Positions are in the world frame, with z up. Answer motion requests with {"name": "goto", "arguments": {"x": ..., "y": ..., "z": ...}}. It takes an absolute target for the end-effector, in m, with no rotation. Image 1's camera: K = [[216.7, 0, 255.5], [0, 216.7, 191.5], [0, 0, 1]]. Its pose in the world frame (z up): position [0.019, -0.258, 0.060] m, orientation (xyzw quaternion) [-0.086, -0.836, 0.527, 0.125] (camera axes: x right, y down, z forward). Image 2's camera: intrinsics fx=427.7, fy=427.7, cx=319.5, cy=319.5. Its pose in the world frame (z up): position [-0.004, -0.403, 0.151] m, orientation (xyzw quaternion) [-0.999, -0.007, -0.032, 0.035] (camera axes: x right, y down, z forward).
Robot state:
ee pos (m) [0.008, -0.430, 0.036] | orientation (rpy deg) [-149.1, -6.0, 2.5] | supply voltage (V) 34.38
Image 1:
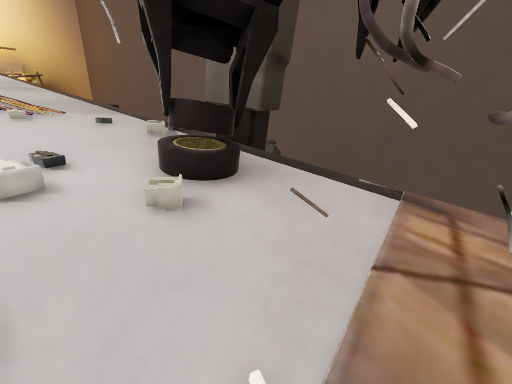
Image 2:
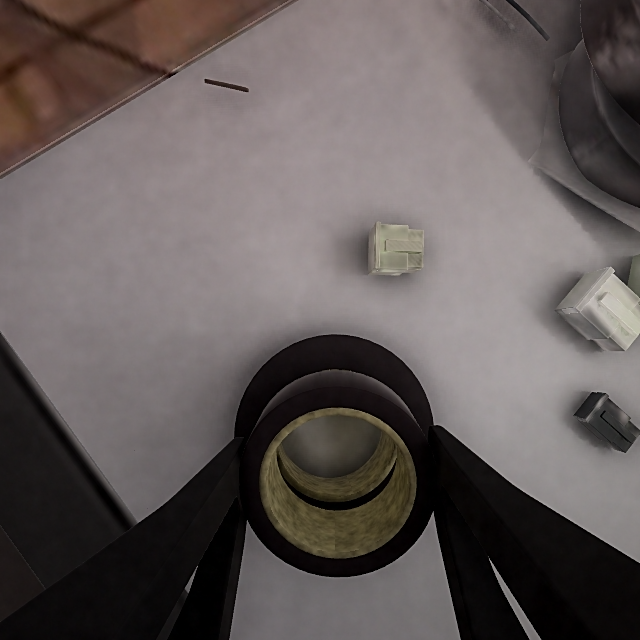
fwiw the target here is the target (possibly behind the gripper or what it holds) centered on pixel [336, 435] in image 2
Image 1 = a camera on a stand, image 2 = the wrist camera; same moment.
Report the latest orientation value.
[-149.1, -6.0, 2.5]
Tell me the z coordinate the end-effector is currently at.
0.036
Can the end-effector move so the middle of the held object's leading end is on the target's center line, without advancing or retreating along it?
{"name": "goto", "arguments": {"x": 0.009, "y": -0.427, "z": 0.036}}
